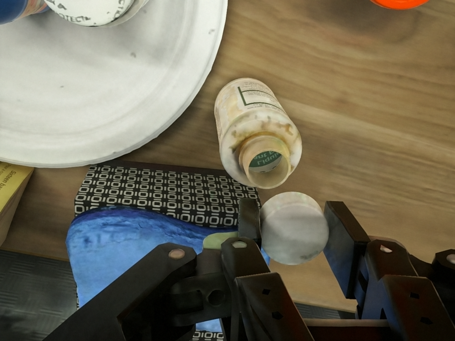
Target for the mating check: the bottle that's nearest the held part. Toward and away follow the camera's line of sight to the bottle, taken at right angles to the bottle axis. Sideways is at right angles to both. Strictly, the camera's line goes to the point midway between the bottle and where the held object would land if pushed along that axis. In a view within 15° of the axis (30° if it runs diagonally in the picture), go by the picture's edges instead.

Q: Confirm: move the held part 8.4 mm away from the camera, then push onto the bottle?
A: Not yet. That move goes the wrong way. Tilt the held part's rear end 8.8 degrees away from the camera, pivoting on its leading end. Move the held part 8.4 mm towards the camera. Then slide it straight on.
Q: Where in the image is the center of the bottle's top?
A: (268, 169)
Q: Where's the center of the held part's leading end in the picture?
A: (289, 222)
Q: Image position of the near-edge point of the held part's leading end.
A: (278, 193)
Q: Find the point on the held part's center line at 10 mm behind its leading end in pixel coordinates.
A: (293, 234)
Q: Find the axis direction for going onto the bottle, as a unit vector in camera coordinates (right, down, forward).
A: [-0.08, -0.45, 0.89]
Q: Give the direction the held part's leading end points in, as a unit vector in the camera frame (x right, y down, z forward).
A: [-0.02, -0.32, 0.95]
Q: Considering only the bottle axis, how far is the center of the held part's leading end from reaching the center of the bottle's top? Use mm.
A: 33.1 mm
